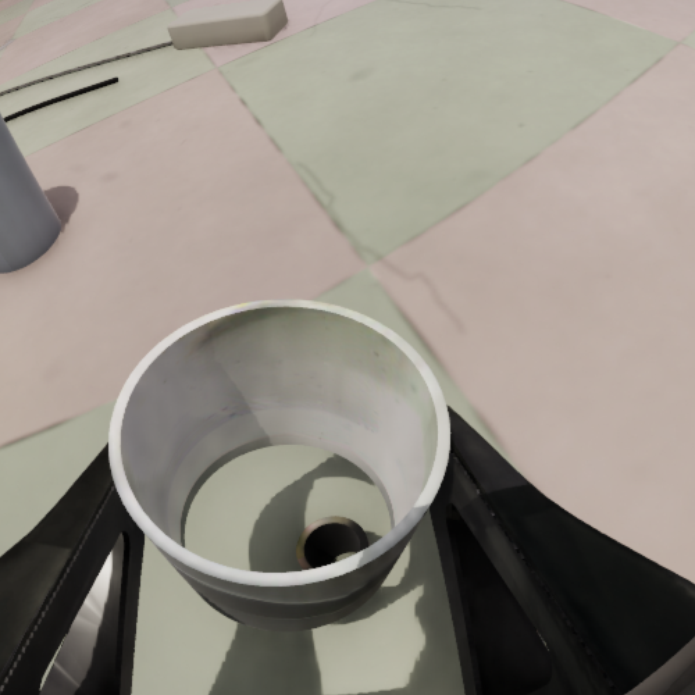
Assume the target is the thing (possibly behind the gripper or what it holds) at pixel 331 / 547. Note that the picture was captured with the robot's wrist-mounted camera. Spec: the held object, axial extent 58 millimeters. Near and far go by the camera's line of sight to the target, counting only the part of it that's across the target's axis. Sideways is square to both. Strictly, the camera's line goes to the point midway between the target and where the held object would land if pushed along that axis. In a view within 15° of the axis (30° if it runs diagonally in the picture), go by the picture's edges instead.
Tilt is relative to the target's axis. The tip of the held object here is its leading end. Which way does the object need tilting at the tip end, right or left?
Right
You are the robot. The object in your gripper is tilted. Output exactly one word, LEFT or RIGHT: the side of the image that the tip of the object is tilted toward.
LEFT
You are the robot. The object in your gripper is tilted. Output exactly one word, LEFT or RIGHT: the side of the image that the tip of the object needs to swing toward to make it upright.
RIGHT
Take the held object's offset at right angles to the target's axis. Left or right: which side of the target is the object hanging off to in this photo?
left
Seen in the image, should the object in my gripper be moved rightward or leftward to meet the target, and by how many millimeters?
Rightward, 5.7 mm
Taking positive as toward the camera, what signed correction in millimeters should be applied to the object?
+8.4 mm
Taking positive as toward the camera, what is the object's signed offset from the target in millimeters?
-8.4 mm
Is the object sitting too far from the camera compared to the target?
Yes
